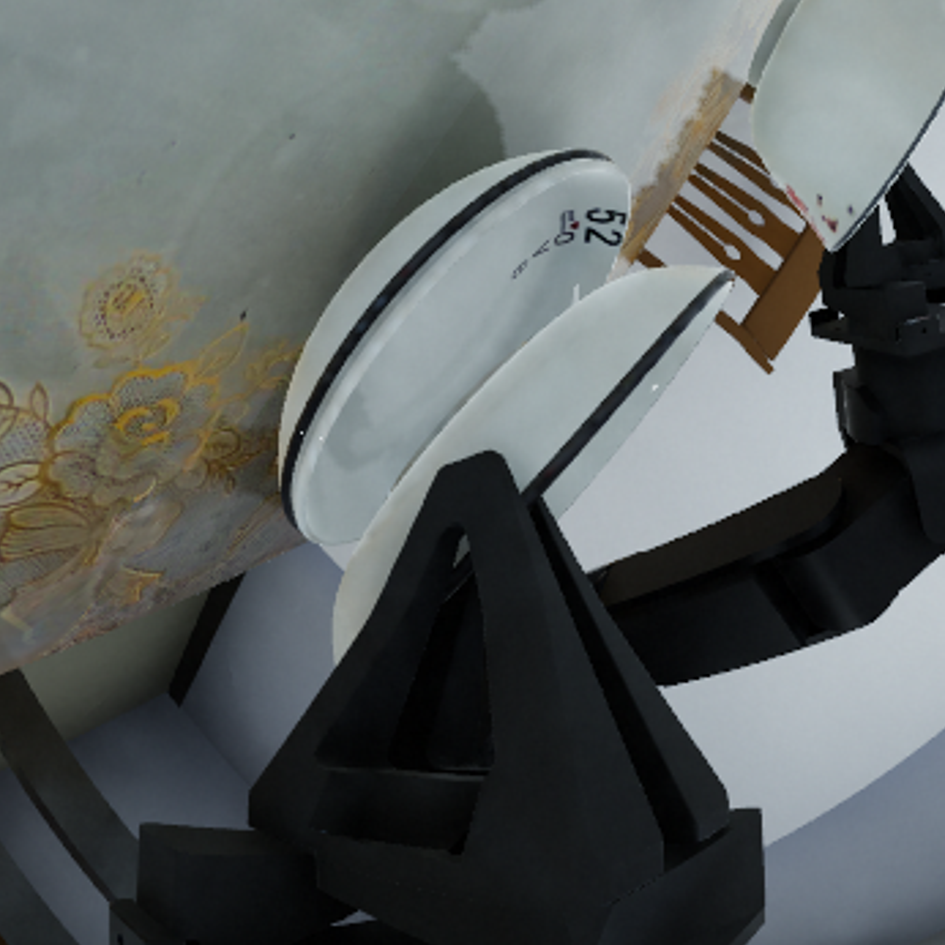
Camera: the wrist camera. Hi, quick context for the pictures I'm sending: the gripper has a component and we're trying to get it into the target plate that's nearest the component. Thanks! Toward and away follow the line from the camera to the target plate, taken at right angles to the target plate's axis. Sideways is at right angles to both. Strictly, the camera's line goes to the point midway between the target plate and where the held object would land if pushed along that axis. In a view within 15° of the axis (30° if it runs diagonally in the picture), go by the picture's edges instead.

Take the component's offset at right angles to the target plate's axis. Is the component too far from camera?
No
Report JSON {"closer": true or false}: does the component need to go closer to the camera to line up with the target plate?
{"closer": false}
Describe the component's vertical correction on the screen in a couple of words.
Move it up
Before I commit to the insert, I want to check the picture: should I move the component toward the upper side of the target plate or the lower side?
Move it toward the upper side in the picture.
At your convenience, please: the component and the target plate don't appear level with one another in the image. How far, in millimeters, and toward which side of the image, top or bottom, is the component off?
Toward the bottom, 19 mm
